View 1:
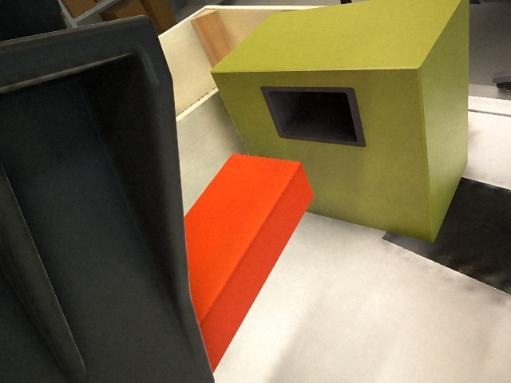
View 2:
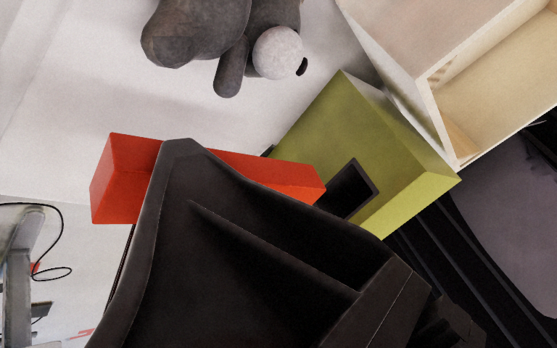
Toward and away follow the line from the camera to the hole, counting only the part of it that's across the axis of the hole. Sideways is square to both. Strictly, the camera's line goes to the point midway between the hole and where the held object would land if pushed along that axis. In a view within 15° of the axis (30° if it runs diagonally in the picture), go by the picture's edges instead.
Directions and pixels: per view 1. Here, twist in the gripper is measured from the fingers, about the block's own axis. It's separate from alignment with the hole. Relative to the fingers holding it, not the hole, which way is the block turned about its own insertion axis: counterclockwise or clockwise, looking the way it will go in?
Clockwise
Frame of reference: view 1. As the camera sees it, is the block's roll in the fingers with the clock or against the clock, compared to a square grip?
with the clock
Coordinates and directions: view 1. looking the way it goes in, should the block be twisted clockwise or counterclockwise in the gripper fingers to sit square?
counterclockwise
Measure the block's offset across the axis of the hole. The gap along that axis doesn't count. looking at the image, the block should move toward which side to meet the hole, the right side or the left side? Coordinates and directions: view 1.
the left side
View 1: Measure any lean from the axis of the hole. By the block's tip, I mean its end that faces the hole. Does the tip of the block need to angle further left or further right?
Further right
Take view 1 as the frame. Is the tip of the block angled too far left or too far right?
Too far left
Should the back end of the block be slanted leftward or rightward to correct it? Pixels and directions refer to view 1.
It should be slanted leftward.
